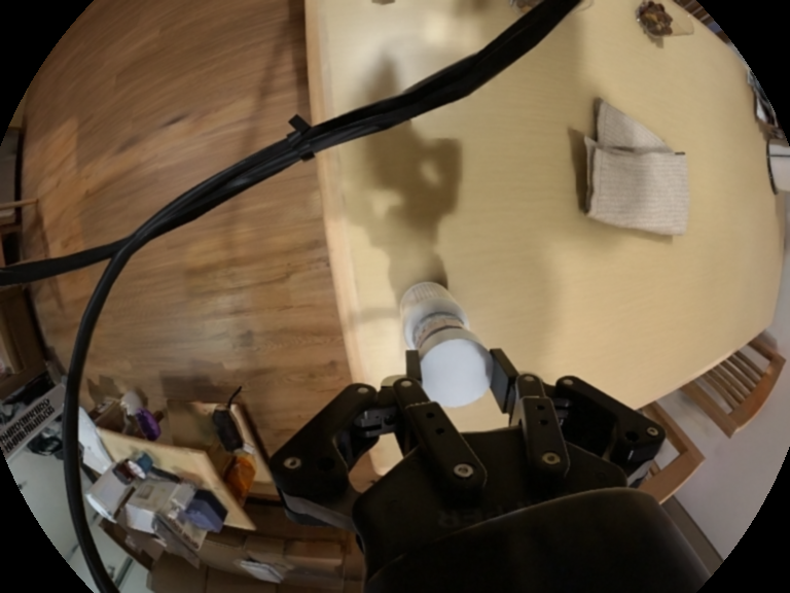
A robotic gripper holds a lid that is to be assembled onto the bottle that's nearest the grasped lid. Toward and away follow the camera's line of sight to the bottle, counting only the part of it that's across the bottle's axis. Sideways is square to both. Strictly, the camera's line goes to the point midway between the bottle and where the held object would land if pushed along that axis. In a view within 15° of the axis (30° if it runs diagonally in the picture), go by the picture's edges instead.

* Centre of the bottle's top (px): (447, 352)
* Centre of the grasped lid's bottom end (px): (452, 362)
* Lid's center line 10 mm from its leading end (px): (454, 369)
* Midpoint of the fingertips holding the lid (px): (453, 363)
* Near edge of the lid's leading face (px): (438, 331)
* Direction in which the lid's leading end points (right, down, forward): [0.05, -0.22, 0.98]
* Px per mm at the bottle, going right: 1.5
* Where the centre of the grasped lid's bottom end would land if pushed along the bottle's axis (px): (448, 352)

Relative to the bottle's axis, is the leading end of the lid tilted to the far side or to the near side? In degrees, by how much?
5 degrees to the far side
